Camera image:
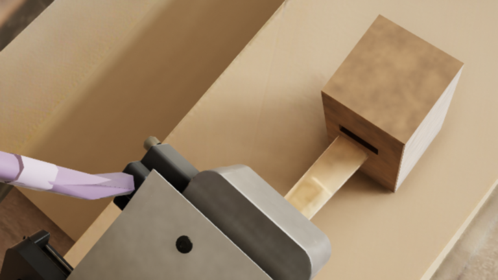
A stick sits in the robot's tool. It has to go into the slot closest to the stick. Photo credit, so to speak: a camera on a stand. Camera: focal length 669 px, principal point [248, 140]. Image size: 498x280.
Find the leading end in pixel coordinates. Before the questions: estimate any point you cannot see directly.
[355, 144]

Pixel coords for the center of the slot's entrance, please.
[358, 139]

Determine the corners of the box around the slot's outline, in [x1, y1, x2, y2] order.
[338, 123, 378, 155]

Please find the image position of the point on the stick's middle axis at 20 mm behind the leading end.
[327, 177]

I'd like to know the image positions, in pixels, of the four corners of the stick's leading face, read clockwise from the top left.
[342, 132], [369, 154], [369, 156], [342, 135]

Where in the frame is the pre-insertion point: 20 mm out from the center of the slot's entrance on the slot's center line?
[332, 174]

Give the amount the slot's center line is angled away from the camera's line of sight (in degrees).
76°

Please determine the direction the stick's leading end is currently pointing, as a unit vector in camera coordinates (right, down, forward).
[0.67, -0.73, 0.11]

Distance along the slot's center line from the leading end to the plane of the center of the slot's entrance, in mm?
2 mm

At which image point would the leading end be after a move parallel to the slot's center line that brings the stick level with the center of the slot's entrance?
[358, 140]

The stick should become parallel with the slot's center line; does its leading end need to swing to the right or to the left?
Left

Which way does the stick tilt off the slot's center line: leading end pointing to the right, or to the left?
Right

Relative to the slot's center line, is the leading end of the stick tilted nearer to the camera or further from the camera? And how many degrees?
Nearer, 1°

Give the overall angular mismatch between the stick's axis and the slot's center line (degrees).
5°
